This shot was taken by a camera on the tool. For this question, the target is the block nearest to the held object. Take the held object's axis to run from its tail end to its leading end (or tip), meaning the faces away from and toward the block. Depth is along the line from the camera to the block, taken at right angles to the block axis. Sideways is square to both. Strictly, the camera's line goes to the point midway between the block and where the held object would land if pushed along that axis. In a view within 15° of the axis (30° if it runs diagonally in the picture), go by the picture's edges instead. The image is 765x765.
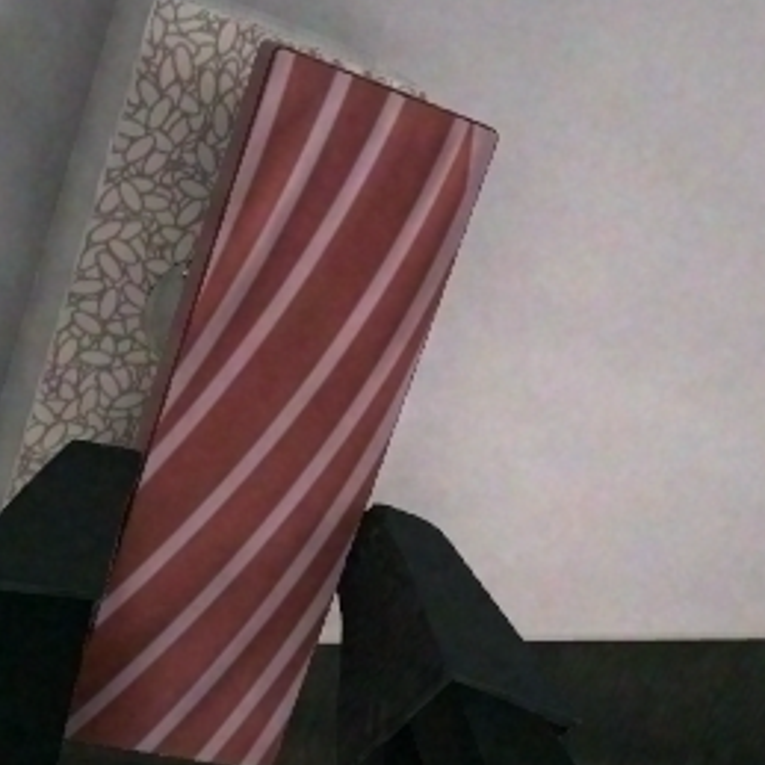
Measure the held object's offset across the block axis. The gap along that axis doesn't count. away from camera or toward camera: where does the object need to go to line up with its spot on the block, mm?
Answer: toward camera, 1.8 mm
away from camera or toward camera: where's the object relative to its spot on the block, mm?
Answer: away from camera, 1.8 mm
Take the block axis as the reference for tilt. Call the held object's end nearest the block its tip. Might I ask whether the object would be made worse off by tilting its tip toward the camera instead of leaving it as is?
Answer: No
